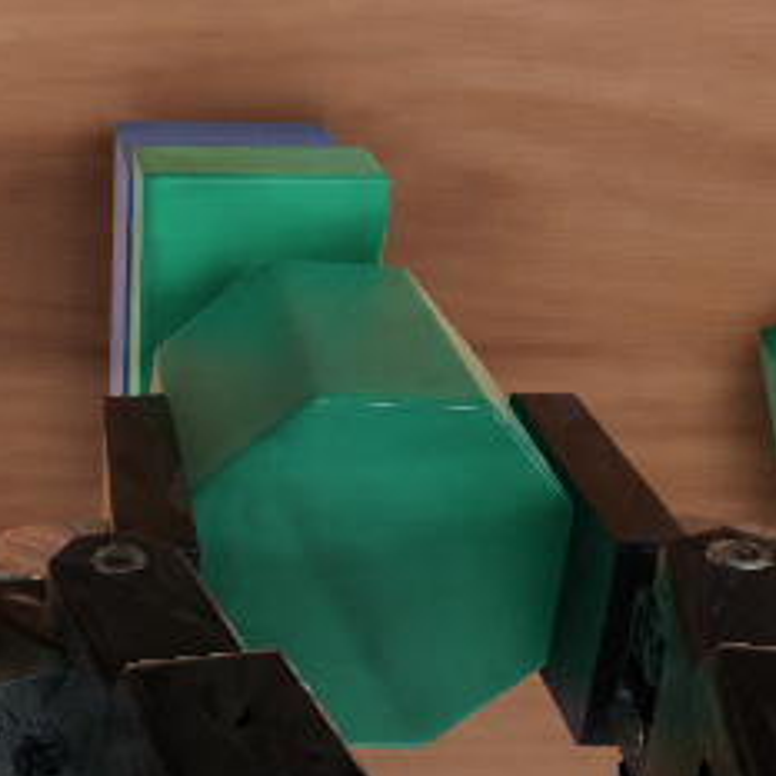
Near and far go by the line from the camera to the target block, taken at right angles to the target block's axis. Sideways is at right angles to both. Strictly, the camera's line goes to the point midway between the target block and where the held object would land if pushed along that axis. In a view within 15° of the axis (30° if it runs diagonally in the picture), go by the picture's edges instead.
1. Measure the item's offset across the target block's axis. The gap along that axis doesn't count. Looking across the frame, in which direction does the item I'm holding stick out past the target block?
To the right.
